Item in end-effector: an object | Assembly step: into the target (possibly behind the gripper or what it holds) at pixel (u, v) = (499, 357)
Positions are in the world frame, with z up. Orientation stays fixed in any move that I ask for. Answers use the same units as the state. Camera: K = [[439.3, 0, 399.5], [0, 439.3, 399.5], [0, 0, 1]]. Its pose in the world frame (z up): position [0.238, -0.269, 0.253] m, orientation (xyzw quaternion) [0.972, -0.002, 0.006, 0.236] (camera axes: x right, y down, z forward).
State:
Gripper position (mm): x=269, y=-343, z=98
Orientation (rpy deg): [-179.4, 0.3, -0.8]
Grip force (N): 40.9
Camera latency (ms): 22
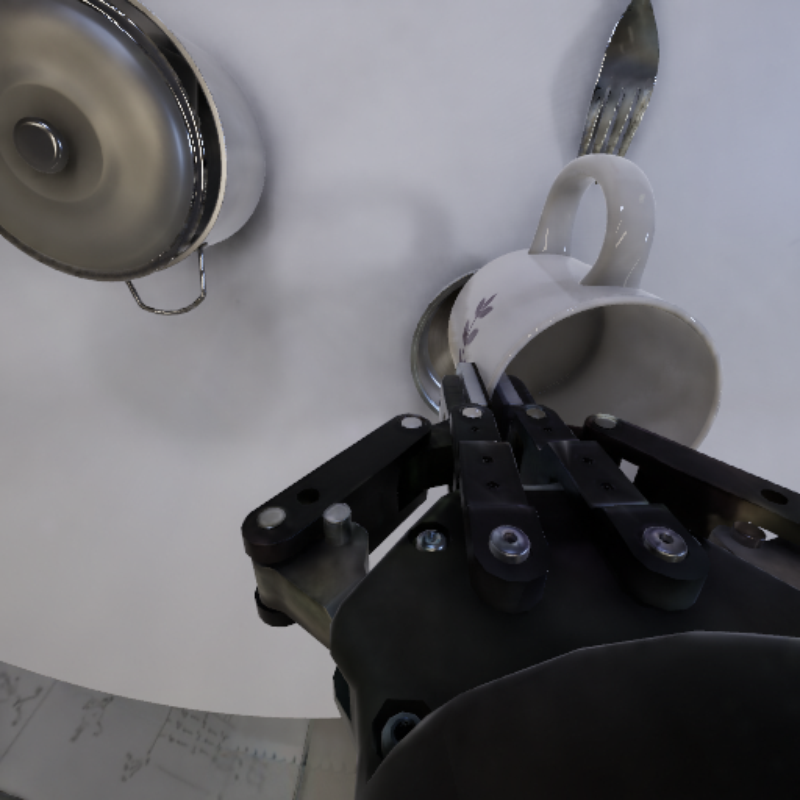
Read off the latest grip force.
40.9 N

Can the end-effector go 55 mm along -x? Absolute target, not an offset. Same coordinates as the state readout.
x=214, y=-343, z=98

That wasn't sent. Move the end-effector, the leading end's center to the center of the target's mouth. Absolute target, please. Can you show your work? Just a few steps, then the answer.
Now at x=269, y=-343, z=98
Move by x=-12, y=-16, z=0
x: 269 - 12 = 257
y: -343 - 16 = -359
z: 98 + 0 = 98
Answer: x=257, y=-359, z=98
